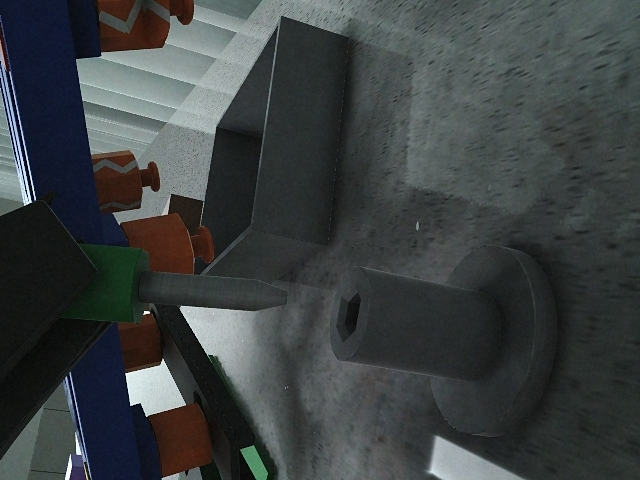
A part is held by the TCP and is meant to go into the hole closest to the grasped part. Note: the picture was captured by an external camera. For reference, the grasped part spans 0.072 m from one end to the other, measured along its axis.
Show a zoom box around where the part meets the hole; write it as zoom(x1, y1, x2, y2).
zoom(200, 200, 460, 460)
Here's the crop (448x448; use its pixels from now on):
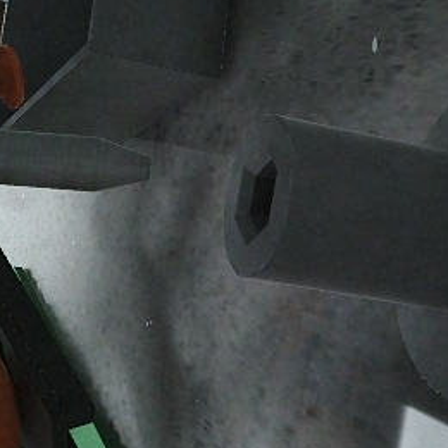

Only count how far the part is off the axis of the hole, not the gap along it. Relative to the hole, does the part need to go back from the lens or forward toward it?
Back from the lens, 2 mm.
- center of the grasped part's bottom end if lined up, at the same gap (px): (145,174)

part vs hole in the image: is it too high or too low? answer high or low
high

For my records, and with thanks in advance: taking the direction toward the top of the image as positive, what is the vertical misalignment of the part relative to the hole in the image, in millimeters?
+1 mm

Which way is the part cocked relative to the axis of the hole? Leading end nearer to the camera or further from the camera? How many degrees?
nearer, 19°
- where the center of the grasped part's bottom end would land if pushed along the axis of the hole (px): (261,189)
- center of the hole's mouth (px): (255,195)
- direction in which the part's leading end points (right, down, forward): [1.00, 0.08, 0.02]
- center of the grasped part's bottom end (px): (150,168)

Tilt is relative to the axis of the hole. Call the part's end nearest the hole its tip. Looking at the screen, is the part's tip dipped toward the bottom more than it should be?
No
